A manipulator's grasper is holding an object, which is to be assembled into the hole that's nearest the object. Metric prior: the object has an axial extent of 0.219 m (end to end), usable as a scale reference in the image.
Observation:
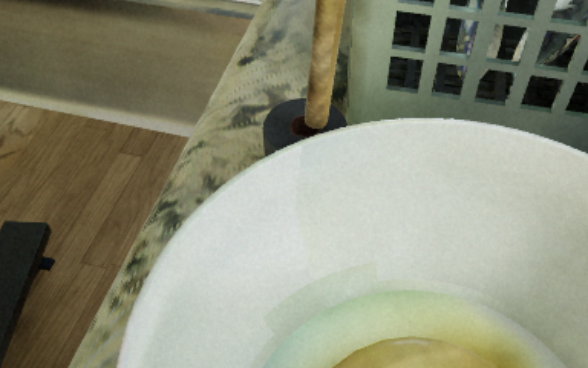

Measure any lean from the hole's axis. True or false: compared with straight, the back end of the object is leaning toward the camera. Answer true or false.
true
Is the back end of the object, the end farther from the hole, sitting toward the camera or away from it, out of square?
Toward the camera
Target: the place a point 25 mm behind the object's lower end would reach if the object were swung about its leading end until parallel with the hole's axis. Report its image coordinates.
(317, 25)
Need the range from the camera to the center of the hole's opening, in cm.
16.0 cm
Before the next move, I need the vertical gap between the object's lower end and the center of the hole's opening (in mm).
10 mm
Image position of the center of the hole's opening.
(305, 126)
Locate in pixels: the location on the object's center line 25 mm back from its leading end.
(325, 42)
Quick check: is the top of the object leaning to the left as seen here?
No.
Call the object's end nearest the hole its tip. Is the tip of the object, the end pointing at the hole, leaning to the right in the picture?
No
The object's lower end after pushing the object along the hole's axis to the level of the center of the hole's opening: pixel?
(315, 151)
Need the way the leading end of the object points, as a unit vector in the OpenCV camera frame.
[-0.11, 0.46, 0.88]
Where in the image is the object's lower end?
(315, 120)
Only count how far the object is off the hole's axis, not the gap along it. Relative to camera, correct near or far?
Far
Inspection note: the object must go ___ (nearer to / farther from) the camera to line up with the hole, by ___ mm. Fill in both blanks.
Farther from, 9 mm
